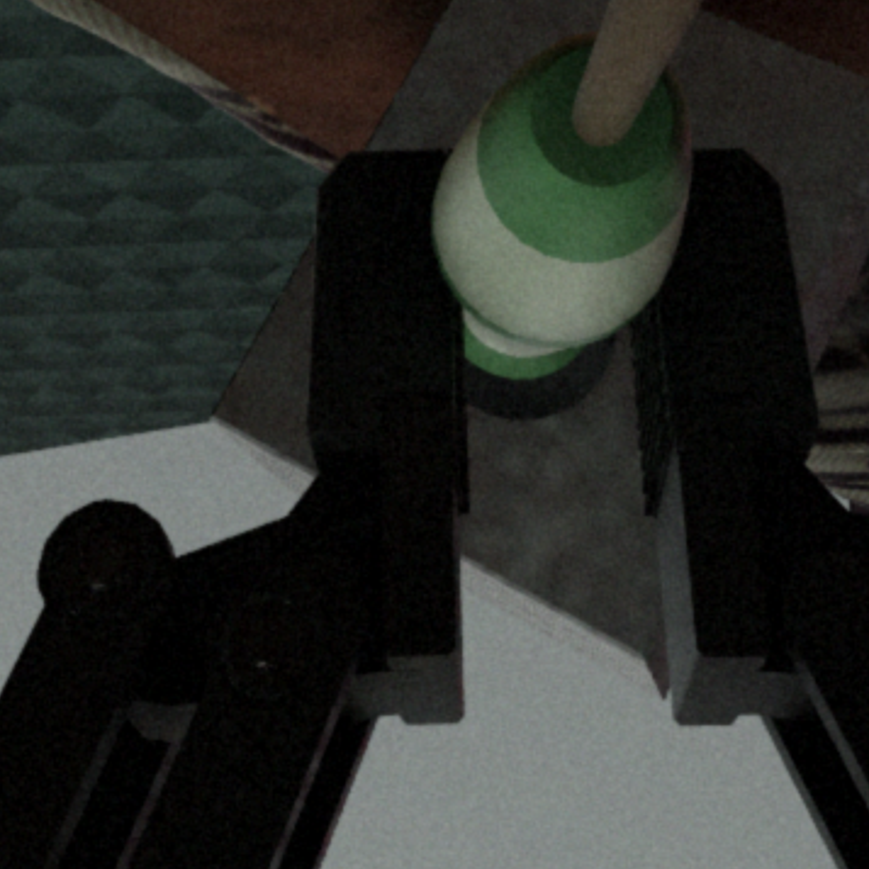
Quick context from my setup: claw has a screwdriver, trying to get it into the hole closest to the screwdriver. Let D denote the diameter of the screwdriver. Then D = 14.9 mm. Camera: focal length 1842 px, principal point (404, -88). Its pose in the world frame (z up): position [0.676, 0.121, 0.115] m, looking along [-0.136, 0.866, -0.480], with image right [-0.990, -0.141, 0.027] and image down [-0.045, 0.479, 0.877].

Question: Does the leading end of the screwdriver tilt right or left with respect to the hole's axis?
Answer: left

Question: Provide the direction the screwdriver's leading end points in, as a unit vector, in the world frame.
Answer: [-0.17, 0.96, -0.23]

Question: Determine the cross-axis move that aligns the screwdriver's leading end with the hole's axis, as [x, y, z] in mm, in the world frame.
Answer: [1.3, 0.4, -1.8]

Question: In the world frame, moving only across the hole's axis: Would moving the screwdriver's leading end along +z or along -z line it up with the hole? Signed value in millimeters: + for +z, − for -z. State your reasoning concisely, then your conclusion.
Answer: Move right ≈ -0.7 mm, along [-0.90, -0.29, -0.31]
Move to the far side ≈ 2.1 mm, along [0.30, 0.10, -0.95]
z: -0.7 × -0.31 + 2.1 × -0.95 = -1.8 mm
Answer: -1.8

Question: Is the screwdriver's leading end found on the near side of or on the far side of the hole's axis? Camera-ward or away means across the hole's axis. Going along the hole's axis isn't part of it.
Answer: near side

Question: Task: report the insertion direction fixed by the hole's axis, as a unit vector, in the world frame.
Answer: [-0.31, 0.95, 0.00]

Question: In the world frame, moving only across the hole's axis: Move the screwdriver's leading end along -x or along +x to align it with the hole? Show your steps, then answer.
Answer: Move right ≈ -0.7 mm, along [-0.90, -0.29, -0.31]
Move to the far side ≈ 2.1 mm, along [0.30, 0.10, -0.95]
x: -0.7 × -0.9 + 2.1 × 0.3 = 1.3 mm
Answer: +x

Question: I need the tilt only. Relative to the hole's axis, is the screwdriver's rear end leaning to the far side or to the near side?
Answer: near side

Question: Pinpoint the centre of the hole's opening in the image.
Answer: (523, 325)

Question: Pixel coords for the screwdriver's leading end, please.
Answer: (519, 297)

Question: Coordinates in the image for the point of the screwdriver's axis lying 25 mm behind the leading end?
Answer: (528, 275)

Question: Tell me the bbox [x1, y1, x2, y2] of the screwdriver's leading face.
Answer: [441, 218, 597, 377]

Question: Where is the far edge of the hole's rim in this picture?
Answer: (489, 242)

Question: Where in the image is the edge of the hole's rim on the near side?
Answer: (558, 413)

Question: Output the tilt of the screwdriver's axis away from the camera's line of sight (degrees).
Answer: 4

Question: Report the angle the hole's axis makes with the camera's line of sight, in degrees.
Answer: 17

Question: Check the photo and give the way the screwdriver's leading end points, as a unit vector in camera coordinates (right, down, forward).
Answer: [0.03, 0.27, 0.96]

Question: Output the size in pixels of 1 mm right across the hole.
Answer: 9.9

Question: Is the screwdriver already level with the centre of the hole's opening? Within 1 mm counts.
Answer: no

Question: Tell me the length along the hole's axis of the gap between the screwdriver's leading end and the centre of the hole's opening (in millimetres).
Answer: 15.9

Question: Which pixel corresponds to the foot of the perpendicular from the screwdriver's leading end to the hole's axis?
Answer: (503, 279)

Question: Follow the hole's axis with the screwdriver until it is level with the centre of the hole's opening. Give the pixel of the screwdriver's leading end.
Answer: (537, 342)
